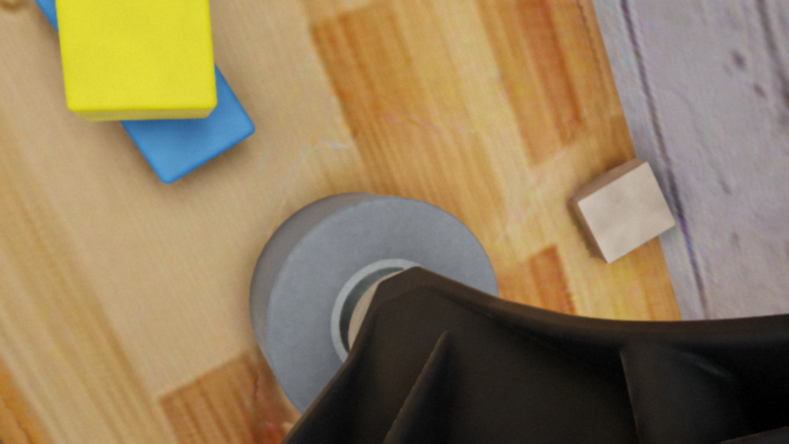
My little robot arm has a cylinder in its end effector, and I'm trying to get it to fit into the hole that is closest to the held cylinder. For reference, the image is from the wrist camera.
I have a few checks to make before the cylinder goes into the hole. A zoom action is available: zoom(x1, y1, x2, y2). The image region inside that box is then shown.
zoom(240, 154, 530, 444)
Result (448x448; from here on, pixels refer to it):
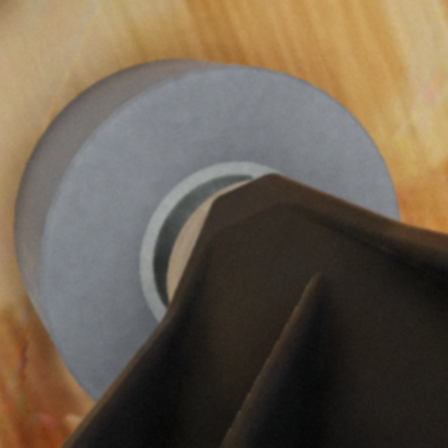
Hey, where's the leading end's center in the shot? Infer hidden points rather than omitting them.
(249, 267)
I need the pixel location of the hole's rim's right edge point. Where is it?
(310, 250)
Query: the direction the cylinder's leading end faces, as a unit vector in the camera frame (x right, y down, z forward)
[-0.48, -0.15, 0.87]
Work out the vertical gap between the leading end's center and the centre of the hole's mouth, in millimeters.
21.0 mm
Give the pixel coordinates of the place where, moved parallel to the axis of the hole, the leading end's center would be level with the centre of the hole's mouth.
(209, 240)
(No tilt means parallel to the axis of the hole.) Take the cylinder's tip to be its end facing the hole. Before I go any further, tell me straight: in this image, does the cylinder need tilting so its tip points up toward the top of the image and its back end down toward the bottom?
No
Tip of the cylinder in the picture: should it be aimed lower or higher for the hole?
lower
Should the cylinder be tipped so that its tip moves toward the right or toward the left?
Its tip should move toward the right.
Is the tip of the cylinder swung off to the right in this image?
No.
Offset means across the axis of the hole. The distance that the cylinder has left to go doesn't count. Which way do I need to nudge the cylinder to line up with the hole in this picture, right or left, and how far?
Right, 5.1 mm
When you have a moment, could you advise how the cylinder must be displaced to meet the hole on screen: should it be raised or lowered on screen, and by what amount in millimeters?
Lowered, 3.7 mm
